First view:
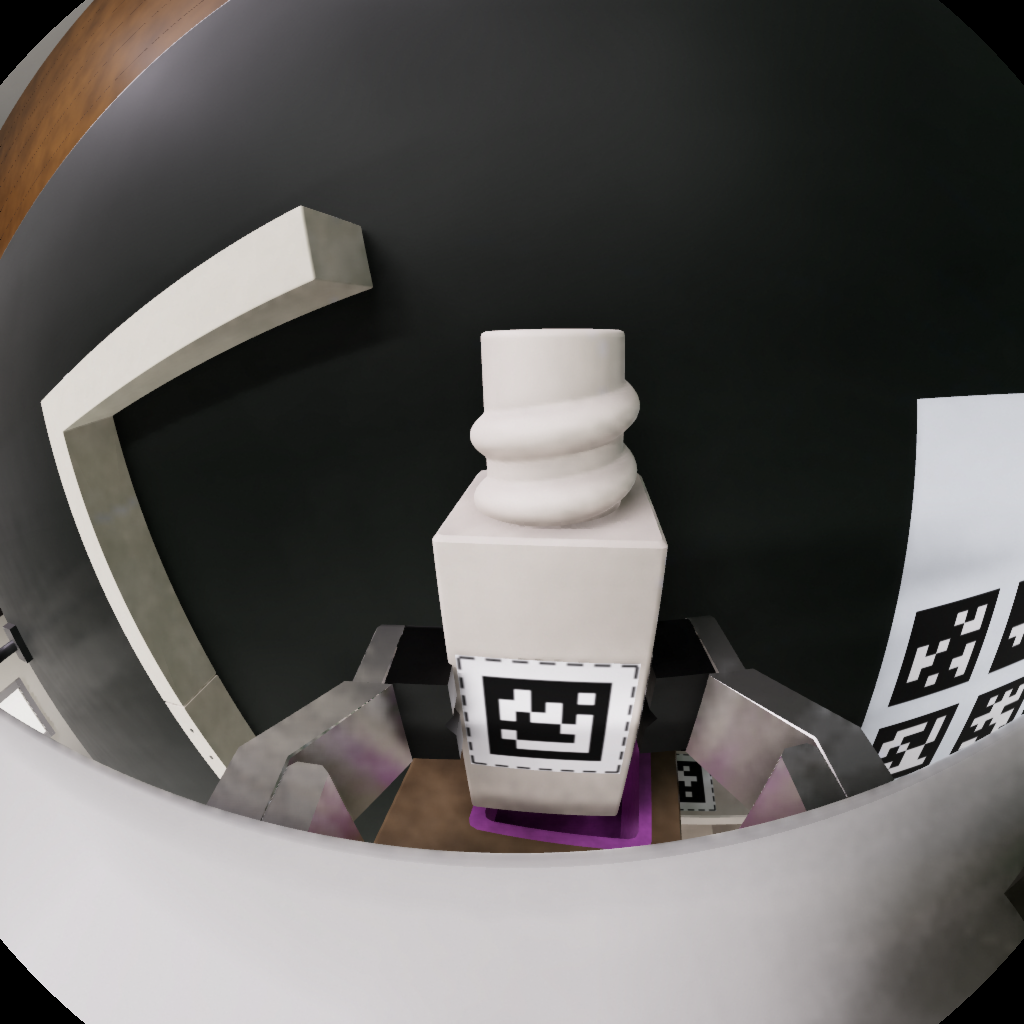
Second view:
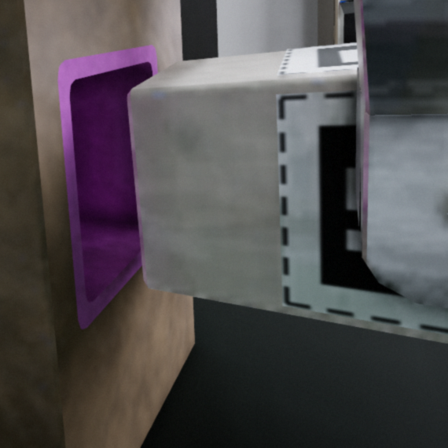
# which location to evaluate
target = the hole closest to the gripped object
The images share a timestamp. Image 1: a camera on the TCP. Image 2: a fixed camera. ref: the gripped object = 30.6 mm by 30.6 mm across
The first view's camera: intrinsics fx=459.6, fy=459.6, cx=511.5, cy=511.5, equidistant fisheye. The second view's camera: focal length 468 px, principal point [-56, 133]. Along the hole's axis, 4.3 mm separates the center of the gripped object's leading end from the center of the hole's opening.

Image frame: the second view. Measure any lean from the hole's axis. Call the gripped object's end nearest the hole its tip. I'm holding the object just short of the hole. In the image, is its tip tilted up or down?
Down
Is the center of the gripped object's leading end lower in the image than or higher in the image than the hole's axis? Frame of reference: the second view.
higher
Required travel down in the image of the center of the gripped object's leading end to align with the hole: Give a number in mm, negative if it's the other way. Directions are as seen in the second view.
1
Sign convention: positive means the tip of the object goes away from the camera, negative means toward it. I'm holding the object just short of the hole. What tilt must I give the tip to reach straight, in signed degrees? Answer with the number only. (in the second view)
4
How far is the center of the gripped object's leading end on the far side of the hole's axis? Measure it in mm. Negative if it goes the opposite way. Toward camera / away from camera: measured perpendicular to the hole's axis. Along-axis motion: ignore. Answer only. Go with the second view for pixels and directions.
5
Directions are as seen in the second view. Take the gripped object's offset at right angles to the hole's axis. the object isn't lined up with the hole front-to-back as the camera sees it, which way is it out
back, away from the camera
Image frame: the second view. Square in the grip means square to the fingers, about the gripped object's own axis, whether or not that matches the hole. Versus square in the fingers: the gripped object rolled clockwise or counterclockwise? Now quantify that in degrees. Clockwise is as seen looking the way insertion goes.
7 degrees clockwise
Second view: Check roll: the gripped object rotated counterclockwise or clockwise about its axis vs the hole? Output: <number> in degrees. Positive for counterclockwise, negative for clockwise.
3
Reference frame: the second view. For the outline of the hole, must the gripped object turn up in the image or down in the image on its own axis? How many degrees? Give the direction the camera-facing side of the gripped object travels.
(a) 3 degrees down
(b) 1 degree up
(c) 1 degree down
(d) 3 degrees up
d
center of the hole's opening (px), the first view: [569, 773]
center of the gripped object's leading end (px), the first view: [550, 760]
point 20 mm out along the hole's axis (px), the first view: [580, 717]
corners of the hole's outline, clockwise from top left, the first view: [513, 714], [638, 730], [638, 839], [482, 819]
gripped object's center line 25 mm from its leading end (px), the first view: [552, 682]
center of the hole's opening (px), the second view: [123, 169]
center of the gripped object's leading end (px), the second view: [160, 162]
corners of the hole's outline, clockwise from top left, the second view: [68, 81], [151, 60], [160, 229], [86, 308]
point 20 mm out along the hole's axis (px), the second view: [269, 178]
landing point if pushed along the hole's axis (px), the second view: [134, 161]
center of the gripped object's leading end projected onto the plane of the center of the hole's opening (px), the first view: [548, 770]
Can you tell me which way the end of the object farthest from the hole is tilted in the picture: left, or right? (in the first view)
Left
